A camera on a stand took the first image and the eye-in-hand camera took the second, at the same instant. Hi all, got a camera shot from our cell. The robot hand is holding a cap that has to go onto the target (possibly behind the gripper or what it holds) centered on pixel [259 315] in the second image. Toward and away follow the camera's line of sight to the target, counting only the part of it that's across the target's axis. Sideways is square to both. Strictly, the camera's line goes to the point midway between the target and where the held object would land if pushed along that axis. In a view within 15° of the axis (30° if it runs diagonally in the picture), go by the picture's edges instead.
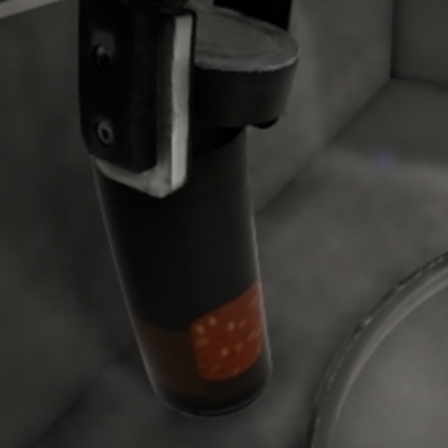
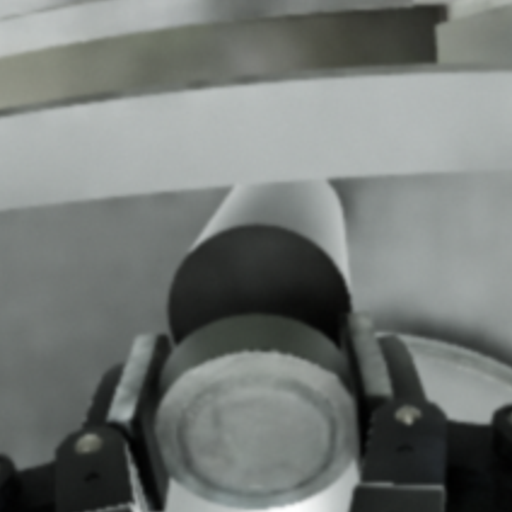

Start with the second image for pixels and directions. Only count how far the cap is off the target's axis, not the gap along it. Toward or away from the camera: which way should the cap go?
Toward the camera
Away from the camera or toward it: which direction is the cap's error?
Away from the camera.
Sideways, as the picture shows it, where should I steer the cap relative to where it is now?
Further left
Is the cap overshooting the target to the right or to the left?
right
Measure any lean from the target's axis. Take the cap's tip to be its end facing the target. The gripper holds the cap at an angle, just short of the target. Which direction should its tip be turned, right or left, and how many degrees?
Right, 8 degrees
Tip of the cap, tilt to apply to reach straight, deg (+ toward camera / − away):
-10°
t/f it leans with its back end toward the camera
false
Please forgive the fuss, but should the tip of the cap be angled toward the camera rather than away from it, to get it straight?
No
